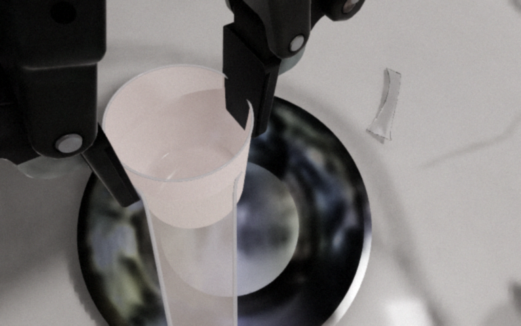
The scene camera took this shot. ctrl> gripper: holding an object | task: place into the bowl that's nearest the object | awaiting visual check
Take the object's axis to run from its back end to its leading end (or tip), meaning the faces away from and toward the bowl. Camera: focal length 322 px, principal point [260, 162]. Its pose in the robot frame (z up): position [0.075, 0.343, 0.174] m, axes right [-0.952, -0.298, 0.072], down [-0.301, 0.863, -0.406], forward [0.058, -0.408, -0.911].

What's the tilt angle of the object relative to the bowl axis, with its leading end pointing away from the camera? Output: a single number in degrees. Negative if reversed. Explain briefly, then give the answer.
If it were straight, the object would be seen about 21° from end-on
It's seen about 28° from end-on
Its back end leans 28 - 21 = 7° away from the camera, so its leading end points toward the camera
=> -7
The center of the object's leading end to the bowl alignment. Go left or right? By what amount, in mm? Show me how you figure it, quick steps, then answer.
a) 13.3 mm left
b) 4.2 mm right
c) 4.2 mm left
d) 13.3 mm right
Leading end at [194, 183], bowl at [229, 207]
Gap along the axis ≈ 4.5 mm
Pushed straight in, it lands at [195, 186]
Its miss has a component of 29.4 px left
Scale that way ≈ 2.21 px/mm
Offset = 29.4 / 2.21 = 13.3 mm
=> d
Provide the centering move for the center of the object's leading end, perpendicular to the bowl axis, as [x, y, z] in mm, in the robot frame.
[-18.2, 4.1, 0.0]
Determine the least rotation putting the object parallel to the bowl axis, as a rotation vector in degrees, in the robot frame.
[-7, -2, 0]
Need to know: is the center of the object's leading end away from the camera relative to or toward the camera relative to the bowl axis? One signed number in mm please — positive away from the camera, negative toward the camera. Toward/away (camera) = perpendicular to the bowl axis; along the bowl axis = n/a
13.0
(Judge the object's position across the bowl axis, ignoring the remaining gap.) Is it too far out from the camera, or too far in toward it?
Too far out from the camera, 13.0 mm.
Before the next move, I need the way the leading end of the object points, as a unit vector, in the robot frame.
[-0.03, 0.11, -0.99]
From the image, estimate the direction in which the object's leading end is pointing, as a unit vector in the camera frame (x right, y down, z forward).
[-0.08, 0.51, 0.86]
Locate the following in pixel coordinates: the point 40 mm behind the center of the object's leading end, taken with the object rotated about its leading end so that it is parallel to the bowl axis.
[181, 142]
